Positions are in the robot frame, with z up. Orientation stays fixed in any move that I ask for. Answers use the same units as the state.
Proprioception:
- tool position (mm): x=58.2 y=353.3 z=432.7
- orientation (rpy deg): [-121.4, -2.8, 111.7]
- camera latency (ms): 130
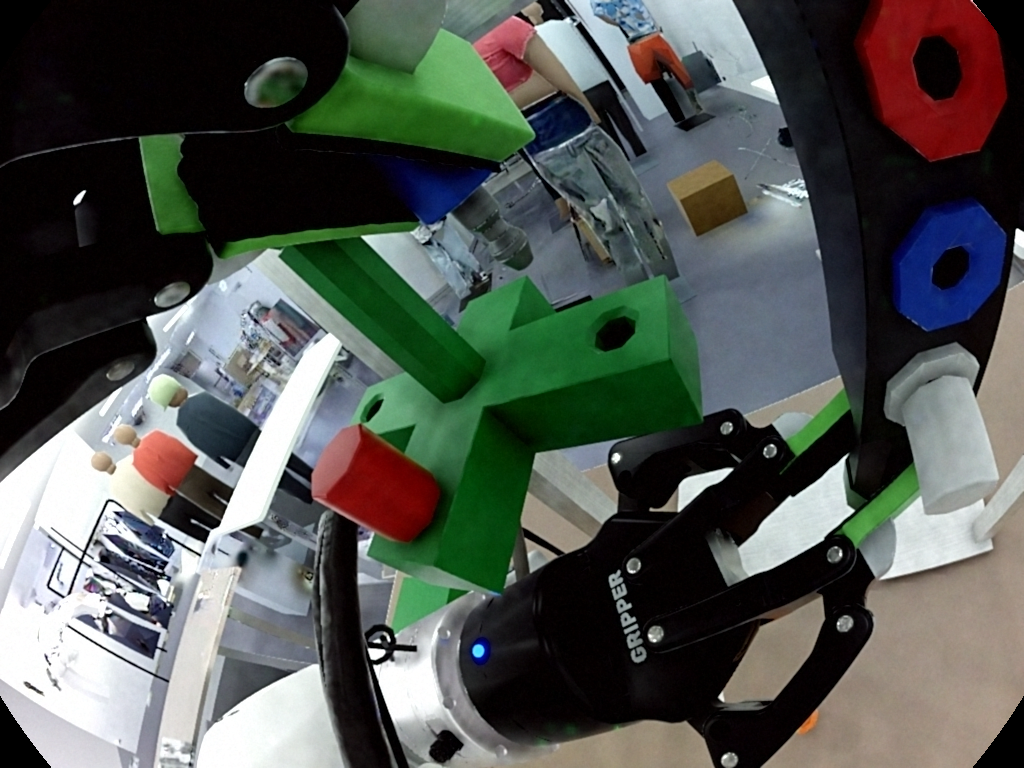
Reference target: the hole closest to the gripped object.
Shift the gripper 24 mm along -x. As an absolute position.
x=34.2 y=353.3 z=432.7

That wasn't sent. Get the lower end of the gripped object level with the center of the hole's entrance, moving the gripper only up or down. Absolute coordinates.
x=58.2 y=353.3 z=411.9
